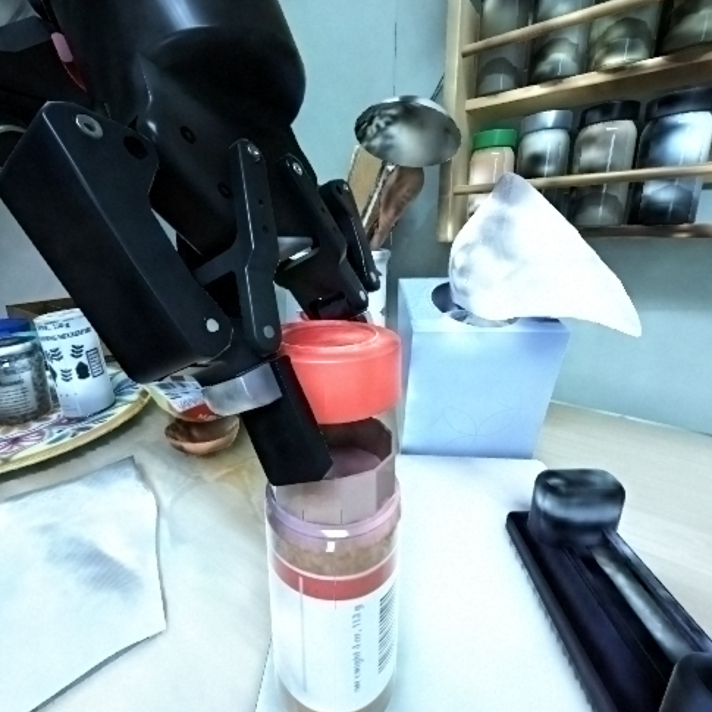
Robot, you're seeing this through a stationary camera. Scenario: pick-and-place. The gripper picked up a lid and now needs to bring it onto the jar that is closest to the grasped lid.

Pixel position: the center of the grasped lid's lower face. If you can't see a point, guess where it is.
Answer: (325, 387)
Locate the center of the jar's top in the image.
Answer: (332, 439)
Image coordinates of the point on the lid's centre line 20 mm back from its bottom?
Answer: (324, 335)
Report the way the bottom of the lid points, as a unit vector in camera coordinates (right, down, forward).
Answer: [0.01, 0.98, 0.22]
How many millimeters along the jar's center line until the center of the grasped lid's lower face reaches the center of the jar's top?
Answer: 20.8 mm
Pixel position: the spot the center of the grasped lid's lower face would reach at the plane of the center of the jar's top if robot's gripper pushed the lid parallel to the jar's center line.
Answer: (326, 437)
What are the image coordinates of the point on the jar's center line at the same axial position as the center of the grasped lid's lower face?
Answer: (331, 388)
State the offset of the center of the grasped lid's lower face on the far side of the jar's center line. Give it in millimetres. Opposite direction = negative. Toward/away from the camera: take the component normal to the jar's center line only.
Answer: +0.9
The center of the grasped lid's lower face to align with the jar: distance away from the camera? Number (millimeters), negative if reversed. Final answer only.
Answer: -0.9
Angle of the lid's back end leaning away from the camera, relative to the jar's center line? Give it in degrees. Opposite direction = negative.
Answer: +1
